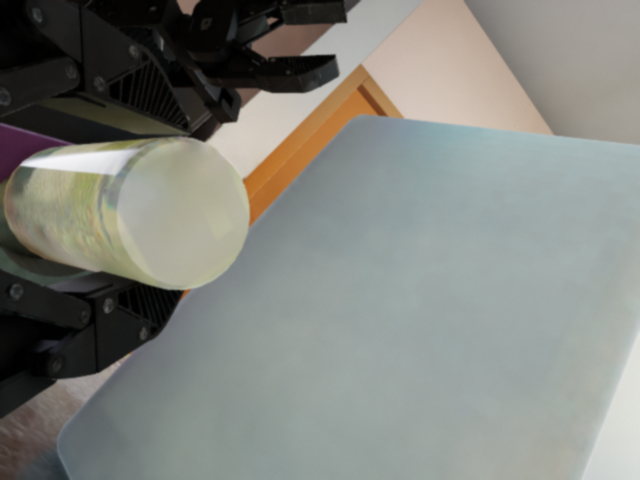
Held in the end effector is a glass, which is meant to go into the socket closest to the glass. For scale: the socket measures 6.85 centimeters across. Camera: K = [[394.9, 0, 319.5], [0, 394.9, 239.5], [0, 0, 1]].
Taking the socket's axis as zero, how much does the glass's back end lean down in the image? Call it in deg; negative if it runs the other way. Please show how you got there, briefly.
Leading end at [77, 205]
50 mm back along its center line: [109, 208]
If it were straight, that would be at [109, 228]
The difference has a component of 18.3 px up in the image
At about 1.94 px/mm, that's 18.3 / 1.94 = 9.4 mm
Its back end leans asin(9.4 / 50) = 11° that way, so its leading end points down in the image
=> -11
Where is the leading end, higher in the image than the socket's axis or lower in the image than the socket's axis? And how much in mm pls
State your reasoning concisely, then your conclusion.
Leading end at [77, 205], socket at [64, 226]
Gap along the axis ≈ 29.3 mm
Pushed straight in, it lands at [62, 195]
Its miss has a component of 30.4 px up in the image
Scale that way ≈ 1.55 px/mm
Offset = 30.4 / 1.55 = 19.6 mm
=> Higher, 19.6 mm
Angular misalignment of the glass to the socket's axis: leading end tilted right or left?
Left
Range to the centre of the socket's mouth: 30.2 cm
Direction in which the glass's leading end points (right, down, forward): [-0.73, -0.08, 0.67]
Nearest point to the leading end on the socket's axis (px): [79, 238]
